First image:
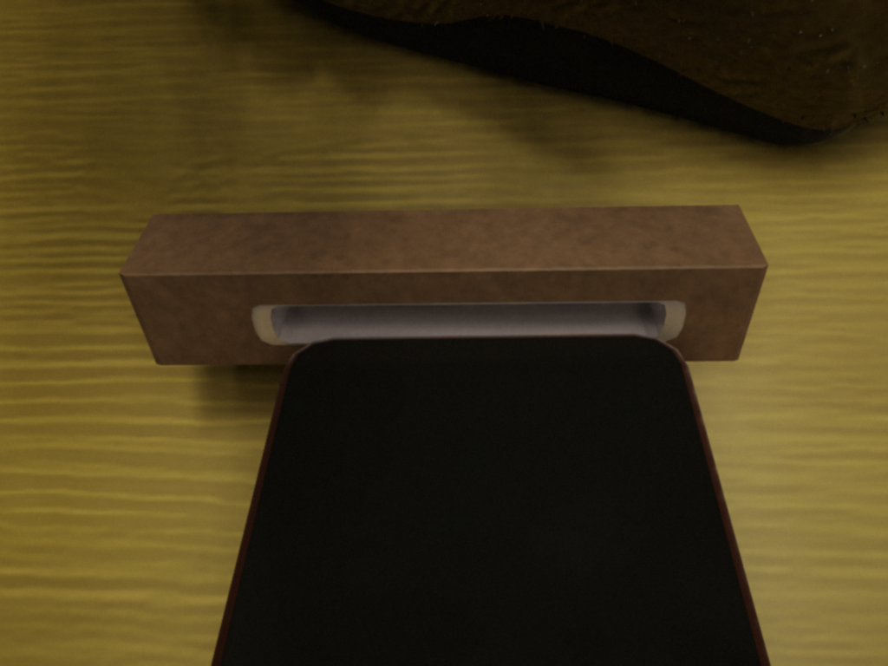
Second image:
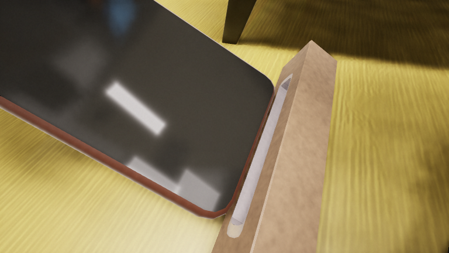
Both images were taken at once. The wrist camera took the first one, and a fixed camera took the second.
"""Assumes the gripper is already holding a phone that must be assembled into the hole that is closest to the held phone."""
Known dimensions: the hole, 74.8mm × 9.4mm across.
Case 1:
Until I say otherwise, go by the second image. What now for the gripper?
Tilt the phone's rear end 3° to the near side, pivoting on its leading end. Shift the phone 4.7 mm toward the top of the picture and 1.2 mm to the near side. Then guide it straight in.
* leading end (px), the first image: (482, 346)
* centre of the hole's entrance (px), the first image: (466, 323)
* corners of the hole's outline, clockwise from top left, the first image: (267, 306), (668, 302), (660, 340), (277, 343)
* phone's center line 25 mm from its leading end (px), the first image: (483, 453)
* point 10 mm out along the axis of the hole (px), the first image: (465, 360)
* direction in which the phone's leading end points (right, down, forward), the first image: [0.03, -0.71, 0.70]
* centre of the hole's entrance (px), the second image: (266, 135)
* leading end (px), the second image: (255, 140)
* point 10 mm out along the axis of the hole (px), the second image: (248, 122)
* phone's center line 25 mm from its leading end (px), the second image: (206, 110)
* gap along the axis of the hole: 2.3 mm
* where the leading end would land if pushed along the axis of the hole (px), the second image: (259, 143)
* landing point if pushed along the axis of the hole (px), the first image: (482, 338)
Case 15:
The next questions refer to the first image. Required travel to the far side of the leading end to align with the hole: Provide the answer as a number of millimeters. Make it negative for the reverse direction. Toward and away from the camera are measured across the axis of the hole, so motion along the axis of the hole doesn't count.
-3.8
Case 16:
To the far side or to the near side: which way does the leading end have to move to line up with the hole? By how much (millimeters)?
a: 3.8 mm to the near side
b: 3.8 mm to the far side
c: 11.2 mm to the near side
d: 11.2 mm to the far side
a
